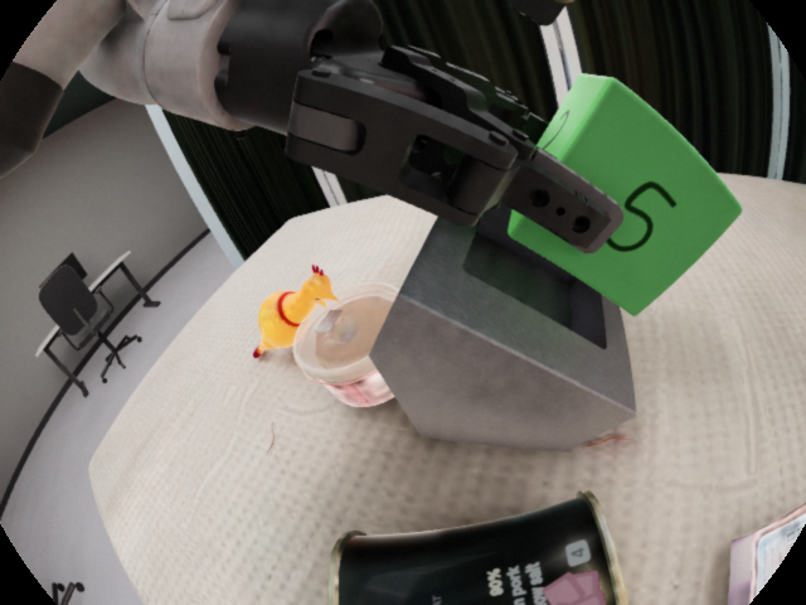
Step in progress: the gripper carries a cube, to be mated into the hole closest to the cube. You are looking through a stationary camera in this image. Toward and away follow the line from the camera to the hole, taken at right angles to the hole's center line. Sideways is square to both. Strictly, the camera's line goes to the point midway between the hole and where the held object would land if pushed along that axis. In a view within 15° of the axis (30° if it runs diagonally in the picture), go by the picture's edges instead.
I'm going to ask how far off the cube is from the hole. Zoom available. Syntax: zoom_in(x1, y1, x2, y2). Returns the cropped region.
zoom_in(360, 80, 730, 450)
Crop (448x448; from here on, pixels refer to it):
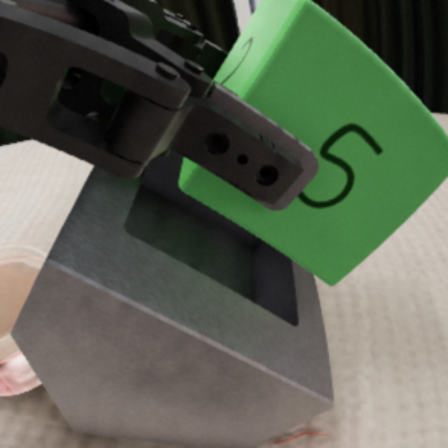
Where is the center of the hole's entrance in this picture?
(224, 221)
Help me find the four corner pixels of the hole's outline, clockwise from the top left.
(151, 136), (283, 216), (305, 333), (123, 231)
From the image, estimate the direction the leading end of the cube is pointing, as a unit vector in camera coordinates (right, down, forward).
[-0.32, 0.59, 0.74]
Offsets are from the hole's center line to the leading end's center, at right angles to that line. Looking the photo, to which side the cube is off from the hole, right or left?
Right
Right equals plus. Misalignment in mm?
2.8 mm
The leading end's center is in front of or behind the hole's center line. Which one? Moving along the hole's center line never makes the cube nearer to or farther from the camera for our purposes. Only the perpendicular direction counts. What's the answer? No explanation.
behind
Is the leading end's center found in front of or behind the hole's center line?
behind
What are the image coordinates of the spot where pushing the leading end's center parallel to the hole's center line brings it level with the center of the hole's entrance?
(236, 217)
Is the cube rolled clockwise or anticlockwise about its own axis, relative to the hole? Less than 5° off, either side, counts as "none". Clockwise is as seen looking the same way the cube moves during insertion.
none
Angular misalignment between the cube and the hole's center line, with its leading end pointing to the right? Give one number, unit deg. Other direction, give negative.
-1
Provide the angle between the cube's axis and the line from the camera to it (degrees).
70
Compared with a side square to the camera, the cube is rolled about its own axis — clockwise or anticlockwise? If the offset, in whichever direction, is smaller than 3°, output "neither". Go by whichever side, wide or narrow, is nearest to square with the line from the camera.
anticlockwise
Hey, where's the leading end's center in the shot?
(258, 191)
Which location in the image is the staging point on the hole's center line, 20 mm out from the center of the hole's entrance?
(254, 185)
